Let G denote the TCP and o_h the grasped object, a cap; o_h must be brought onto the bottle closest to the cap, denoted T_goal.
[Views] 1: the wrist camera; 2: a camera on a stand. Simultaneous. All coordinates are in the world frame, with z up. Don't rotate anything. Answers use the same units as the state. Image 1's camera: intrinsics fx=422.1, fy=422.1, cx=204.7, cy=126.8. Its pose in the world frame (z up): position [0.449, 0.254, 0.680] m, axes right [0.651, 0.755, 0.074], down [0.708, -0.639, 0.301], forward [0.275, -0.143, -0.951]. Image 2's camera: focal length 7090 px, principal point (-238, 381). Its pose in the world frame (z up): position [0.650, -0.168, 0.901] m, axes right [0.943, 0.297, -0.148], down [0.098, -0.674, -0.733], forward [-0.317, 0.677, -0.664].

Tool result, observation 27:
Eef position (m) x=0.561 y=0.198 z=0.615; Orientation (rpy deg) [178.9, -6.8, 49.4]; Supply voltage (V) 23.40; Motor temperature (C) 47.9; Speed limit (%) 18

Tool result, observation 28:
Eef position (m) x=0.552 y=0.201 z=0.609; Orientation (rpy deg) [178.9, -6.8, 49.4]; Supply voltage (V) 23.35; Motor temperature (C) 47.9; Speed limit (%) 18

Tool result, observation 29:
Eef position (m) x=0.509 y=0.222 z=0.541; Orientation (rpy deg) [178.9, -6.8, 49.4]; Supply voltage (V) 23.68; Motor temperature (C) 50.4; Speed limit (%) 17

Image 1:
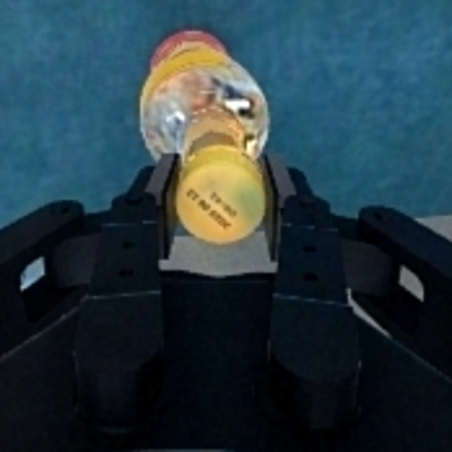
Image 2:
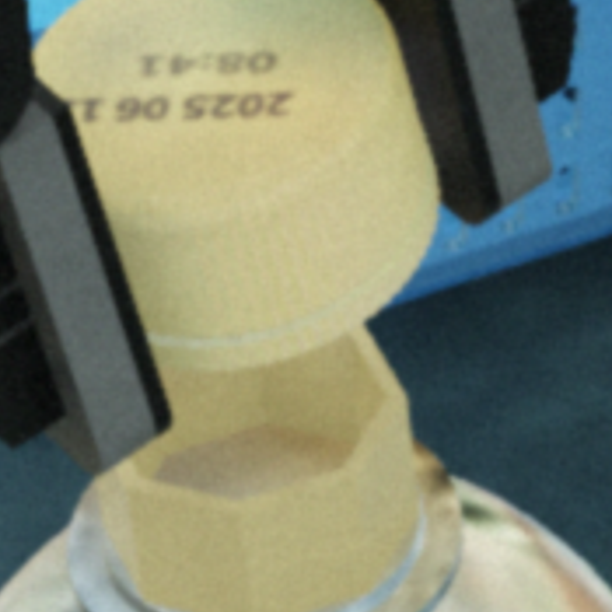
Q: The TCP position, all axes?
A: x=0.509 y=0.222 z=0.541
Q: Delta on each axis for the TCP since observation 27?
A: x=-0.052 y=0.024 z=-0.074
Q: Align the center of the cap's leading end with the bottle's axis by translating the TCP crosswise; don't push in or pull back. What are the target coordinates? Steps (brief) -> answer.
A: Now at x=0.509 y=0.222 z=0.541
Move by x=-0.002 y=0.001 z=0.000
x: 0.509 - 0.002 = 0.507
y: 0.222 + 0.001 = 0.223
z: 0.541 + 0.000 = 0.541
Answer: x=0.507 y=0.223 z=0.541
